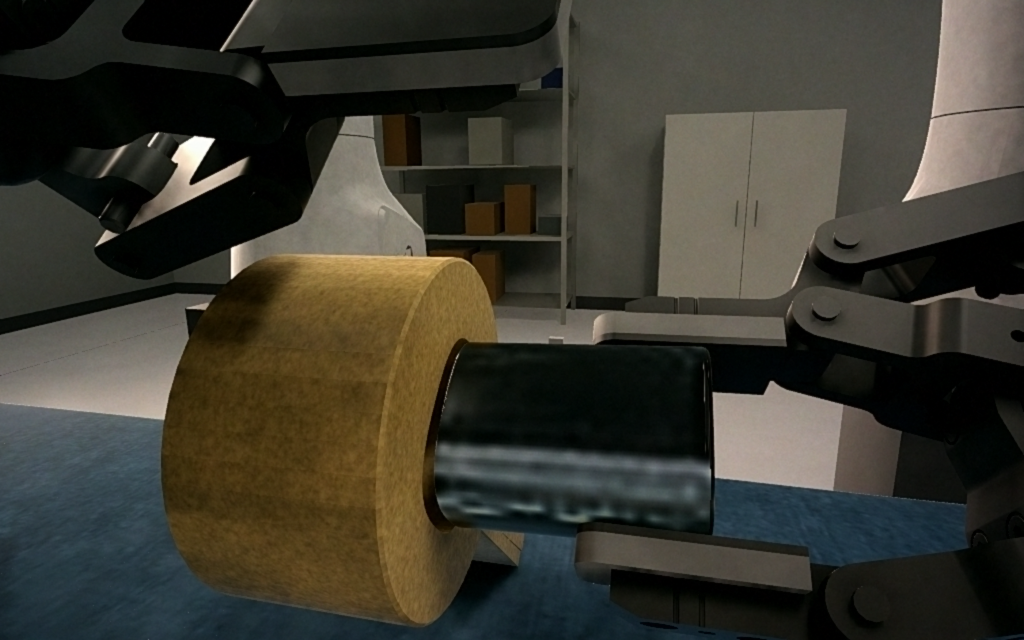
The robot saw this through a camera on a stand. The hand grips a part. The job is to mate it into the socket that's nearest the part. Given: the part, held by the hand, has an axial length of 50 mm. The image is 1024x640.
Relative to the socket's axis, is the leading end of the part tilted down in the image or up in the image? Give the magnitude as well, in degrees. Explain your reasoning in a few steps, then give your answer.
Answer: Leading end at [466, 432]
30 mm back along its center line: [607, 440]
If it were straight, that would be at [607, 445]
The difference has a component of 4.8 px up in the image
At about 5.03 px/mm, that's 4.8 / 5.03 = 1.0 mm
Its tail end leans asin(1.0 / 30) = 2° that way, so its leading end points down in the image
Final answer: Down, 2°
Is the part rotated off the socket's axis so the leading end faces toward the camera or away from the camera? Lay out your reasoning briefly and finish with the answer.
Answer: If it were straight, the part would be seen about 73° from end-on
It's seen about 71° from end-on
Its tail end leans 73 - 71 = 2° toward the camera, so its leading end points away from the camera
Final answer: Away
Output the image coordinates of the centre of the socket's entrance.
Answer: [457, 433]
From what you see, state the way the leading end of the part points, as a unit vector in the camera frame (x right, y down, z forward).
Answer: [-0.97, -0.01, 0.26]
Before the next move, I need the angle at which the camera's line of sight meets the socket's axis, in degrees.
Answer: 72°
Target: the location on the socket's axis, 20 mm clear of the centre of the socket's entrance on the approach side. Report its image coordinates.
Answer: [549, 442]
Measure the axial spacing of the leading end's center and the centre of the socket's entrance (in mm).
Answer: 1.9 mm
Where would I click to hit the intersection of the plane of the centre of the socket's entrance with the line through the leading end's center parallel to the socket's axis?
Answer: [457, 431]
